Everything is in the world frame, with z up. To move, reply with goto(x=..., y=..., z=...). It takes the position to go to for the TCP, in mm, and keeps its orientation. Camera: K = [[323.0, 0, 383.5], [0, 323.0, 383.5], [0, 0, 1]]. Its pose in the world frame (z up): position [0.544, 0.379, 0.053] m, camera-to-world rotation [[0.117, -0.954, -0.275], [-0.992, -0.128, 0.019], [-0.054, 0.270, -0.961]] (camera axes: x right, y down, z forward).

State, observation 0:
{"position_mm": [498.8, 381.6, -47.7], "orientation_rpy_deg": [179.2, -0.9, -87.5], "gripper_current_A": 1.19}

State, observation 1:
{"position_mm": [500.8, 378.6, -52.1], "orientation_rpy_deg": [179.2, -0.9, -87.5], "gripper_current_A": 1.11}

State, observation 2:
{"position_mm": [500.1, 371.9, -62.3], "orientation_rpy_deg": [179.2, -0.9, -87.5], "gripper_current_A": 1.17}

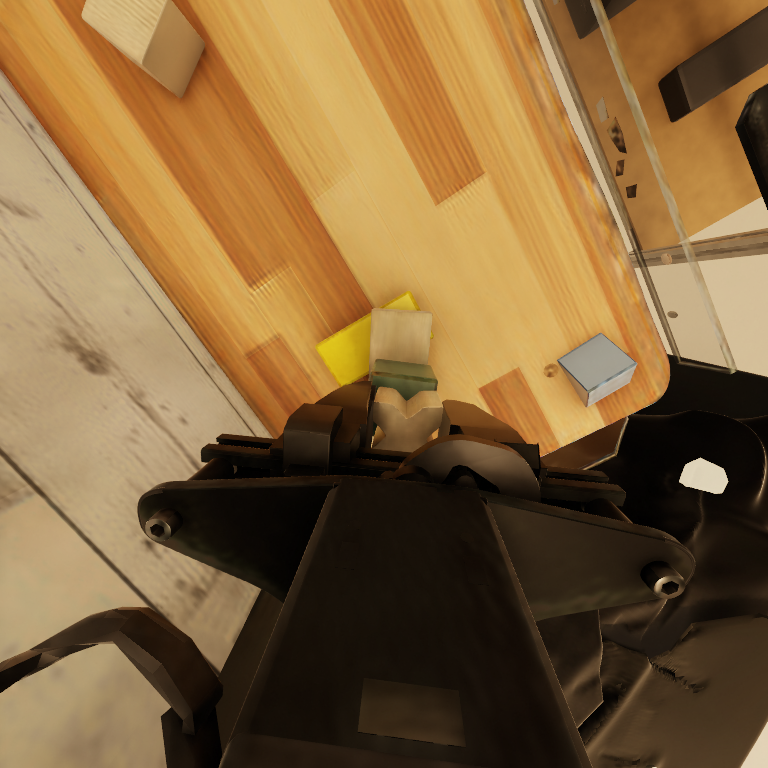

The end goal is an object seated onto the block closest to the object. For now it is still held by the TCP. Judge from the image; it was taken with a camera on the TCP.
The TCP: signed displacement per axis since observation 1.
[-0.7, -6.7, -10.2]
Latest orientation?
[179.2, -0.9, -87.5]
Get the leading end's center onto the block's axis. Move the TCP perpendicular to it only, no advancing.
goto(x=502.0, y=374.3, z=-62.3)
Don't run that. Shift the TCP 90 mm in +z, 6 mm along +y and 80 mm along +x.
goto(x=580.1, y=377.9, z=27.7)
